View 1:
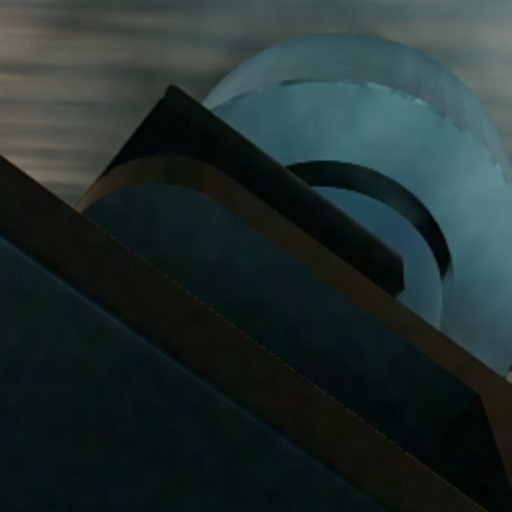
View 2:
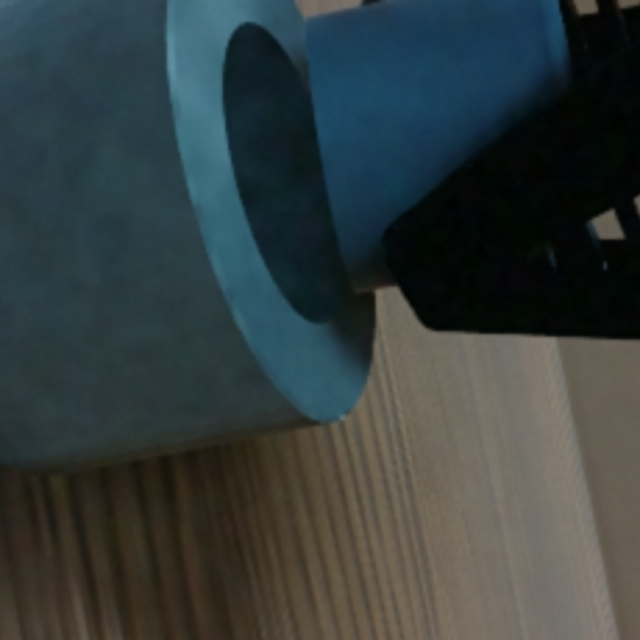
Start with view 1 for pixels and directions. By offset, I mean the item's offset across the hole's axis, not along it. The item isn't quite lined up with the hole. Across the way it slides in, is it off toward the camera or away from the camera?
toward
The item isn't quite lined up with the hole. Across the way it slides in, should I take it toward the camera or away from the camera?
away
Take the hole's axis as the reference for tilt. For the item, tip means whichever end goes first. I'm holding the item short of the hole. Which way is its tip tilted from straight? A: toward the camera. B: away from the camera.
A
